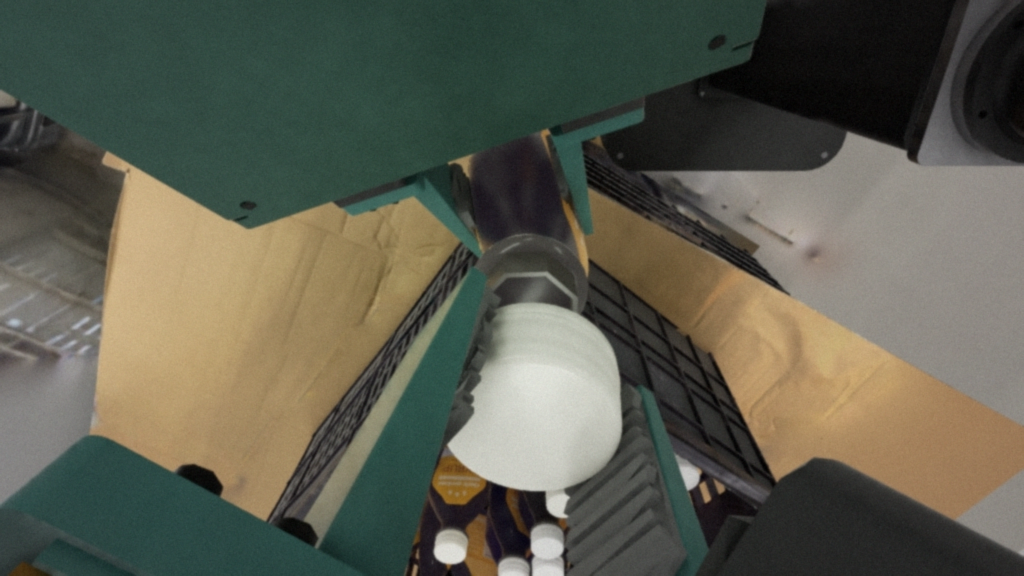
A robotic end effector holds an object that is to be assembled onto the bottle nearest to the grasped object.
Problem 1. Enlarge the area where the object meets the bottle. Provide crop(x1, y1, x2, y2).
crop(410, 110, 720, 420)
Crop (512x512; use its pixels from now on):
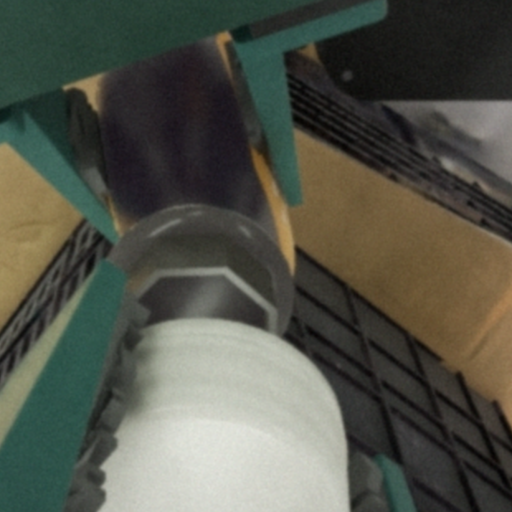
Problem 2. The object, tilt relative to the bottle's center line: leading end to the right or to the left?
Right
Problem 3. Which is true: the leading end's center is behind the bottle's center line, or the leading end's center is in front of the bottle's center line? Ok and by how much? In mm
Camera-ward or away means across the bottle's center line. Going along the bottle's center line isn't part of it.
7.2 mm in front
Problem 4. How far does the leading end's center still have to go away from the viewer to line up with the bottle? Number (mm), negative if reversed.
+7.2
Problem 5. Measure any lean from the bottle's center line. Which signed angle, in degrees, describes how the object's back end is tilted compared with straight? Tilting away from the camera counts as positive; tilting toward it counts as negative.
+3°
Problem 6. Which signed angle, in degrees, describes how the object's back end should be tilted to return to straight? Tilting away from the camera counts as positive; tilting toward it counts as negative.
-3°
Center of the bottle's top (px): [195, 342]
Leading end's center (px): [206, 430]
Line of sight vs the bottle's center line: 30 degrees
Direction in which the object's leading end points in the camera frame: [0.11, -0.49, 0.87]
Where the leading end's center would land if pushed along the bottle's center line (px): [207, 307]
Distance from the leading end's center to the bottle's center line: 7.4 mm
